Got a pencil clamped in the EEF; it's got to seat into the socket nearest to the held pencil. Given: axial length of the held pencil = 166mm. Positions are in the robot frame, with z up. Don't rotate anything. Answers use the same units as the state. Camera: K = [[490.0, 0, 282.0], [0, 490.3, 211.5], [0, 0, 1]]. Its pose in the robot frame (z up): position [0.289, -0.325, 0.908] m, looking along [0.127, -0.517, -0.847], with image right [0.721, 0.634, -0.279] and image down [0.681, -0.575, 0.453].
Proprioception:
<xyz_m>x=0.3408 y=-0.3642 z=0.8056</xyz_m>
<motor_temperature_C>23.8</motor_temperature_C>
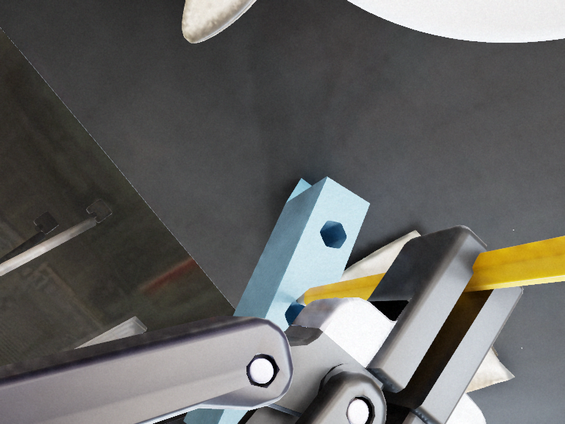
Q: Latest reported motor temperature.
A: 23.8 C
